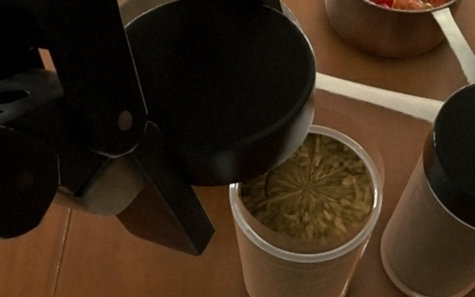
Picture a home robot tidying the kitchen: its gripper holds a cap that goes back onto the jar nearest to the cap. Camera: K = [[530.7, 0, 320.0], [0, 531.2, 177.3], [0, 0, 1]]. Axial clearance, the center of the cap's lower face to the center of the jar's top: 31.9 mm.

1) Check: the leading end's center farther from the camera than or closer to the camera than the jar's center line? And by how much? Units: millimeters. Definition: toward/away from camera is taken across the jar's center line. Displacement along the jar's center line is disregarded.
5.8 mm farther
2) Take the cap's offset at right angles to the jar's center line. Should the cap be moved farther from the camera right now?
No
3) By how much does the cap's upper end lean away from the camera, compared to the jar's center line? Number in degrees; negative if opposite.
4.6
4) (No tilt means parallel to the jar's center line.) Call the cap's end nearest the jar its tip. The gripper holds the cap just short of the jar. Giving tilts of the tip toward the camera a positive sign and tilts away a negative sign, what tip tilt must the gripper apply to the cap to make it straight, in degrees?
-4.6°
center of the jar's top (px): (307, 186)
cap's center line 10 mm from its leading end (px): (211, 72)
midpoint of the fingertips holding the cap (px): (225, 162)
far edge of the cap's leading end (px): (218, 34)
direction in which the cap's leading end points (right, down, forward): [-0.05, 0.53, 0.84]
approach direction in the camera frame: [-0.07, 0.47, 0.88]
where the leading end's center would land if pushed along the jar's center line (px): (227, 170)
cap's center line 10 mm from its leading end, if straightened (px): (211, 75)
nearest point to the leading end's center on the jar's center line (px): (314, 123)
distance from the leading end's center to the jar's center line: 22.7 mm
